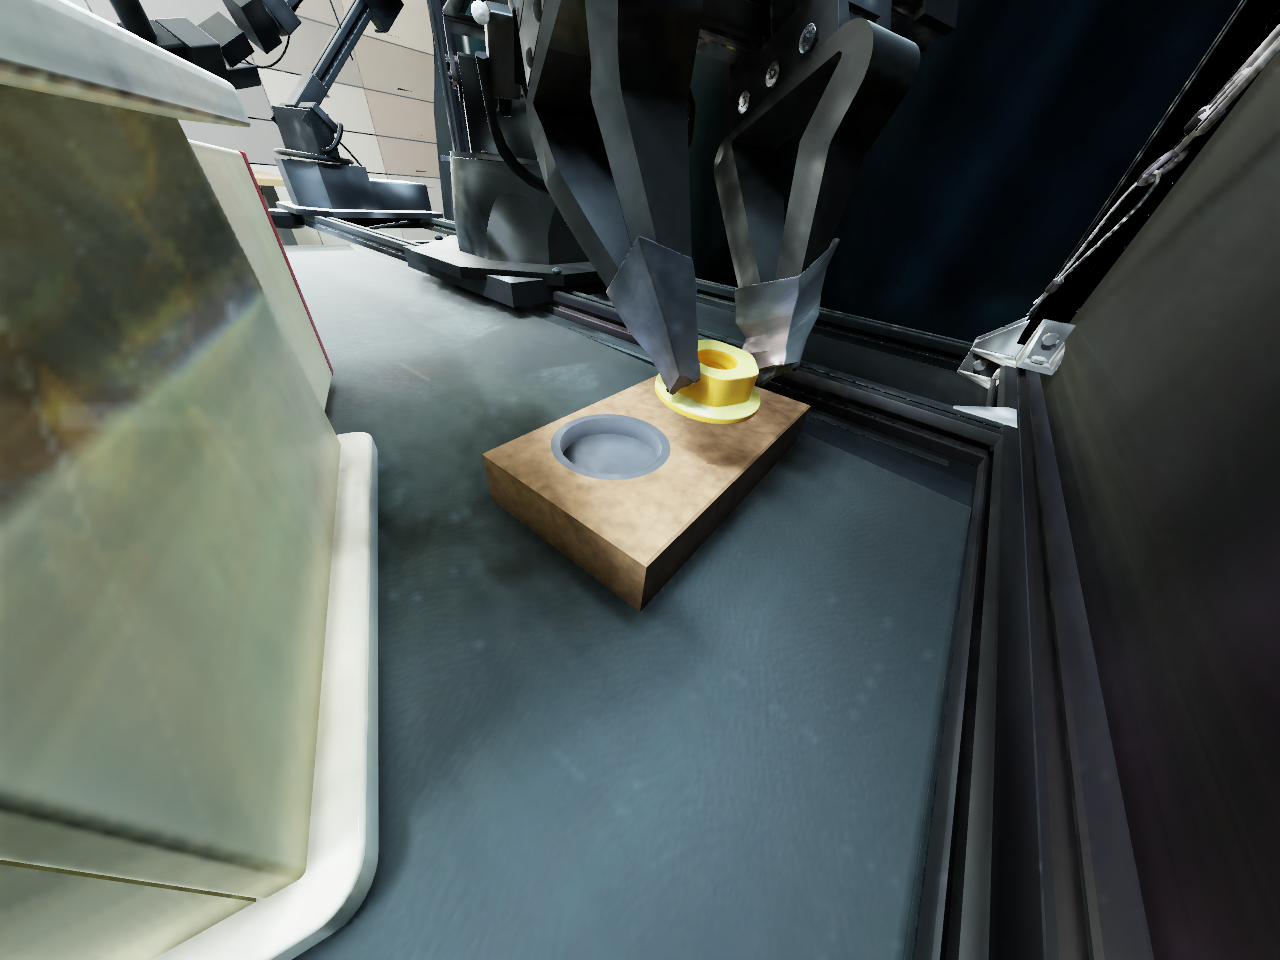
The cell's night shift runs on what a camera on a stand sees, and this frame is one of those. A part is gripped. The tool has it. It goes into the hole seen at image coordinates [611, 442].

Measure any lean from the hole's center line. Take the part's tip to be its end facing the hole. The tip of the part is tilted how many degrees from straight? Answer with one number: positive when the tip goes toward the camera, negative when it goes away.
-5°
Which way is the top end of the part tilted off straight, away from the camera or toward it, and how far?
Toward the camera, 5 degrees
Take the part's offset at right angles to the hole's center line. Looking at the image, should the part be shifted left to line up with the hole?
Yes
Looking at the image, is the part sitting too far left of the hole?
No
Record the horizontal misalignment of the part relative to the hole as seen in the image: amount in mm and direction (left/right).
31.1 mm right
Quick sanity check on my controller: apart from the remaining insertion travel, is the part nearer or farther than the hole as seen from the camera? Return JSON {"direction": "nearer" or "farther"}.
{"direction": "nearer"}
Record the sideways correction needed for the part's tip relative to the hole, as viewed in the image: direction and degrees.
Right, 3°
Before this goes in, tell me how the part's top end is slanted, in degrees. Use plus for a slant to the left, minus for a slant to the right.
-3°
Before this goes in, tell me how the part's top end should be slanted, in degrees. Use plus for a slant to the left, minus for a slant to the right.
+3°
